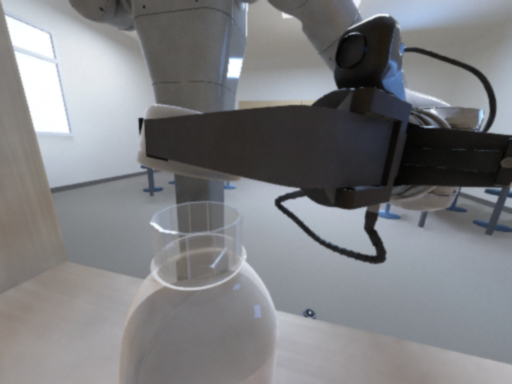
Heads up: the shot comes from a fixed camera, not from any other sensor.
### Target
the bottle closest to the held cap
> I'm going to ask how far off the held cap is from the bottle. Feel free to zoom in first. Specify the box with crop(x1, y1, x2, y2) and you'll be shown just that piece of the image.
crop(100, 90, 270, 260)
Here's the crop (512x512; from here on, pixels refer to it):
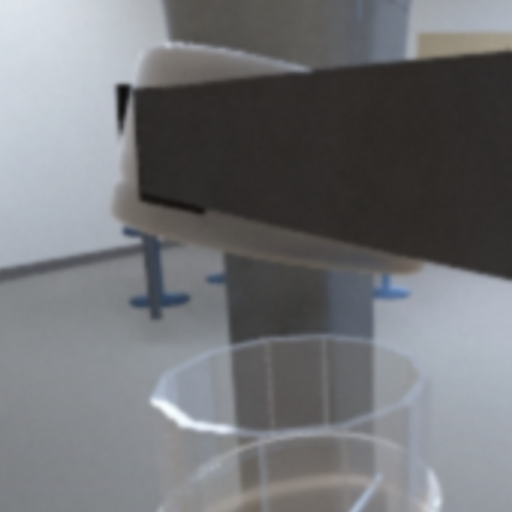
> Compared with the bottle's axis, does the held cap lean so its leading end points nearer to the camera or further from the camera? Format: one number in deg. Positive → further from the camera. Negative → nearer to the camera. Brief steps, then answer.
If it were straight, the held cap would be seen about 81° from end-on
It's seen about 84° from end-on
Its upper end leans 84 - 81 = 3° further from the camera, so its leading end points nearer to the camera
Final answer: -3
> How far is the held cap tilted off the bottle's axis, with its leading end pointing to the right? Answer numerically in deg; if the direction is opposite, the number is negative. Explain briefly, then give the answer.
Leading end at [280, 243]
10 mm back along its center line: [291, 171]
If it were straight, that would be at [277, 169]
The difference has a component of 14.7 px to the right
At about 7.68 px/mm, that's 14.7 / 7.68 = 1.9 mm
Its upper end leans asin(1.9 / 10) = 11° that way, so its leading end points to the left
Final answer: -11
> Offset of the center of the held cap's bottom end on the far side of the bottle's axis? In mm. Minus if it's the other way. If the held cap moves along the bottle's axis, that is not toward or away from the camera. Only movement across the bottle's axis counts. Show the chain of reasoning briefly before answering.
Leading end at [280, 243], bottle at [299, 374]
Gap along the axis ≈ 16.6 mm
Pushed straight on, it lands at [286, 355]
Its miss has a component of 20.7 px further from the camera
Scale that way ≈ 2.47 px/mm
Offset = 20.7 / 2.47 = 8.4 mm
Final answer: 8.4
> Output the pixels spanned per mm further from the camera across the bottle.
2.7
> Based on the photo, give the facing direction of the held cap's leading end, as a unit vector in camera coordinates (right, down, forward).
[-0.20, 0.97, 0.15]
